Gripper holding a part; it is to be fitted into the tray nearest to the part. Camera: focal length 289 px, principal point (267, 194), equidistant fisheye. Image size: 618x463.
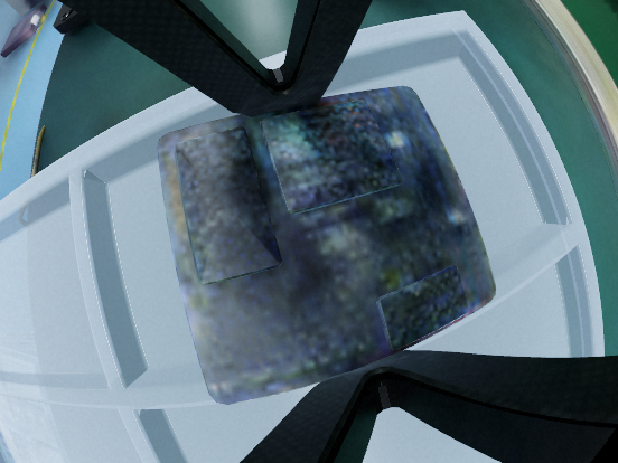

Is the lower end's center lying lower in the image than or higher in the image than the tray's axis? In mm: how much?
11.6 mm lower

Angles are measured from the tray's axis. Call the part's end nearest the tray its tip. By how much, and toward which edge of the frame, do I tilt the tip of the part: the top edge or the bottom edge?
5° toward the top edge

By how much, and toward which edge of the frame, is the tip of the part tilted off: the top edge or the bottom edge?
5° toward the bottom edge

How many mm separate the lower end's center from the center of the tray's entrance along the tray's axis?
Can't tell exactly from nearly end-on: roughly 21 to 32 mm. A side view would help.

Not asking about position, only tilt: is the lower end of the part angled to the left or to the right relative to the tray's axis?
Left

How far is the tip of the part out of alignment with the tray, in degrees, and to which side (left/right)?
10 degrees, left

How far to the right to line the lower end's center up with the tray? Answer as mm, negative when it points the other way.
-1.7

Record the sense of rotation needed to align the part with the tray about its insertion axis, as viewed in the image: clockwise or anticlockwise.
anticlockwise

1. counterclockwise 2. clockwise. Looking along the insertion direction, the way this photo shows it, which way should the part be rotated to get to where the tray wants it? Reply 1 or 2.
1
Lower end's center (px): (338, 222)
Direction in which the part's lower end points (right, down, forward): [0.00, 0.32, 0.95]
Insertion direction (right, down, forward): [0.17, 0.24, 0.96]
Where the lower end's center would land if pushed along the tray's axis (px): (333, 234)
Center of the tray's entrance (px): (325, 194)
